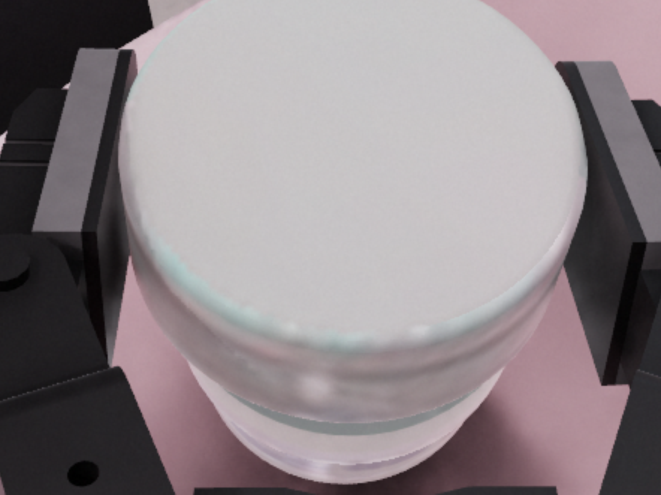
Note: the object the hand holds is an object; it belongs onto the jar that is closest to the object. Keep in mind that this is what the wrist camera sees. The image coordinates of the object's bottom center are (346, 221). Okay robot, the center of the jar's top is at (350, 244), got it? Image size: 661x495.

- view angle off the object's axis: 32.7 degrees
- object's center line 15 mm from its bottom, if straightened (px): (349, 174)
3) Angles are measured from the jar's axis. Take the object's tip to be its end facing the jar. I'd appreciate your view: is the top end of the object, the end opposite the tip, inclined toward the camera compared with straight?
No
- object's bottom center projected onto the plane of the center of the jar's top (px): (344, 246)
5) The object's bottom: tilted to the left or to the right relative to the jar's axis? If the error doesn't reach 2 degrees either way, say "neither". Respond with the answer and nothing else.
neither
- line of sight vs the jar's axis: 20.6 degrees
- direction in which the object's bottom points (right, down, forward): [-0.07, 0.63, 0.77]
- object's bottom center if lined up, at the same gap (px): (352, 220)
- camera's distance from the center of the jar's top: 17.9 cm
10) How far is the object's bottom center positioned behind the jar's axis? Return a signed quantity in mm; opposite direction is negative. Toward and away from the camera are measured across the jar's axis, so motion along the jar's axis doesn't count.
-0.2
